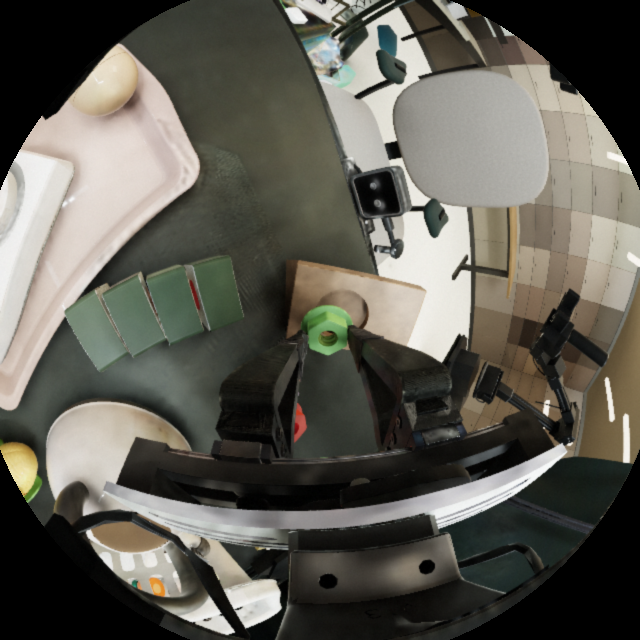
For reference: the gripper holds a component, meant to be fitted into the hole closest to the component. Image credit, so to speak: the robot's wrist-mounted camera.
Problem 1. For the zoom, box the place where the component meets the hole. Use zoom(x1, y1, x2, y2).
zoom(240, 220, 400, 380)
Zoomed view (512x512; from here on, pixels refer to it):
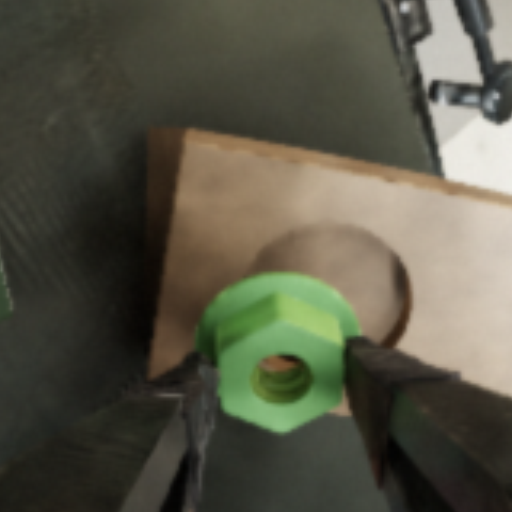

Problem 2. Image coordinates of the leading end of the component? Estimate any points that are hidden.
(277,343)

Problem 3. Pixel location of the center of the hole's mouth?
(326,305)

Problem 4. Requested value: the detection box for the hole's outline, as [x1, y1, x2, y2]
[238, 222, 412, 382]

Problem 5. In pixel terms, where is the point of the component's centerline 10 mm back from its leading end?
(280,371)

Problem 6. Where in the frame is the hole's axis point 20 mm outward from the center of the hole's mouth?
(335,346)

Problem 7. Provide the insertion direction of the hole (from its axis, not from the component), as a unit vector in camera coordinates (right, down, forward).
[-0.01, -0.42, 0.91]

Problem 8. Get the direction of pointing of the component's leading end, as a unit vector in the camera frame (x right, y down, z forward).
[-0.04, -0.52, 0.85]

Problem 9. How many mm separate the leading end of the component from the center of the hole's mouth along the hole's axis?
16.0 mm

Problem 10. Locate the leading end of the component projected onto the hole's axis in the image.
(333,337)

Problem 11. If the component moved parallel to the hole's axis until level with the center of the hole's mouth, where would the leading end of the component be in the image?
(274,311)

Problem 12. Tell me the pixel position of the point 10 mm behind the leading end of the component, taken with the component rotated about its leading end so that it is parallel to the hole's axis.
(279,366)

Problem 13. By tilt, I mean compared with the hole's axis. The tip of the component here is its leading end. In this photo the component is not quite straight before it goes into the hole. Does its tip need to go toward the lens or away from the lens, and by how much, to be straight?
Away from the lens, 7°

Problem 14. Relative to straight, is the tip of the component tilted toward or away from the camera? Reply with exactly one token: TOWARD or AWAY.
TOWARD
